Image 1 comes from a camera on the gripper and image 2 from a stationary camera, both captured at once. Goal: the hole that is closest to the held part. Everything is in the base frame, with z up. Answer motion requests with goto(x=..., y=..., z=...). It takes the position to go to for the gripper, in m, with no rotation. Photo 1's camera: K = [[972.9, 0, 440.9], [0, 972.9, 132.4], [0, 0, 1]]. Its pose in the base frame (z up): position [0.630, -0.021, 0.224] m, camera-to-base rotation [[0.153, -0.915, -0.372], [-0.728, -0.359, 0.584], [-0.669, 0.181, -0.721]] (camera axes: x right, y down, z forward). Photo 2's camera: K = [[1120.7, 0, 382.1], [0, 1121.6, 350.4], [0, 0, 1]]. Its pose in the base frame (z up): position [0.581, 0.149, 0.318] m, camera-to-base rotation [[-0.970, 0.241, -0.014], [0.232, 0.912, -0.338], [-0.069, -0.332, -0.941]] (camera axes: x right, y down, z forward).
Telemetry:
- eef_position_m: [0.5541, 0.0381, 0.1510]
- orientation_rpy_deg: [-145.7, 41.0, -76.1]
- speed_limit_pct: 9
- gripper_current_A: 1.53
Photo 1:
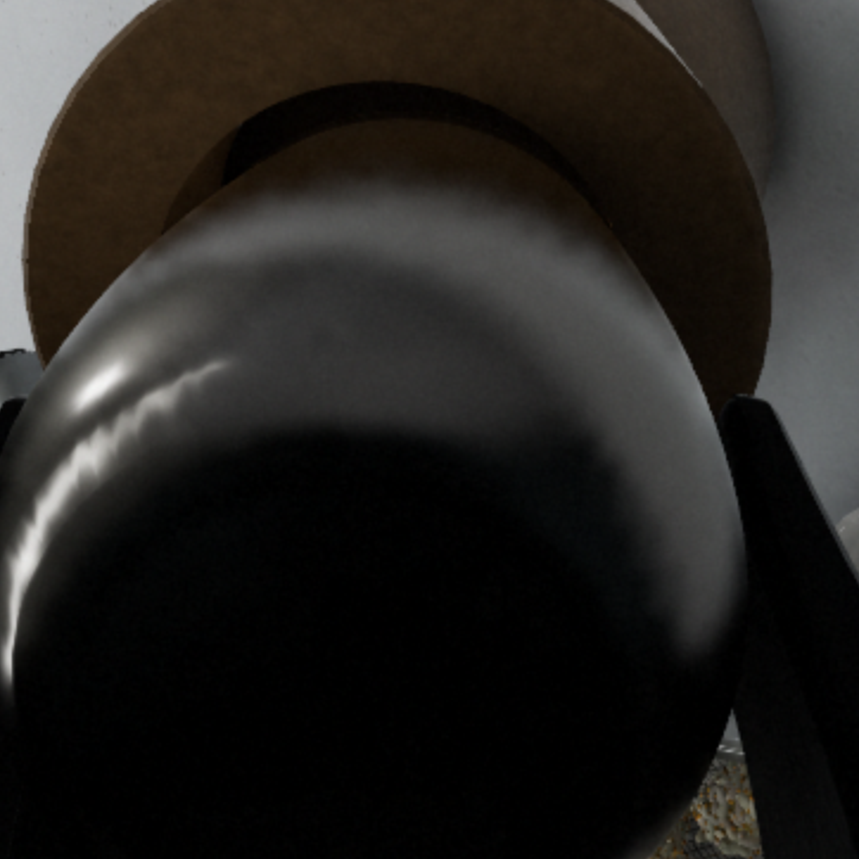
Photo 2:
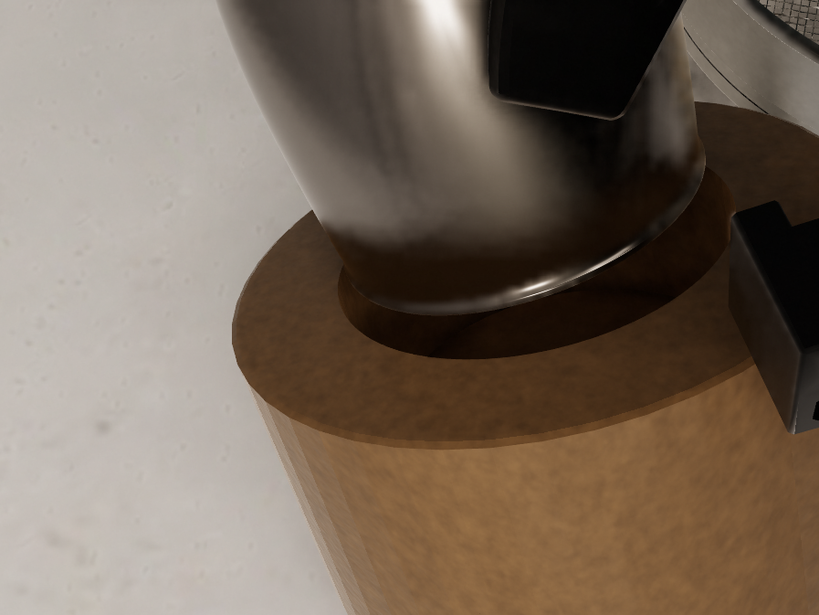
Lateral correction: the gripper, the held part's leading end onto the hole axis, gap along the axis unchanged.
goto(x=0.5542, y=0.0411, z=0.1533)
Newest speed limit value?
9%
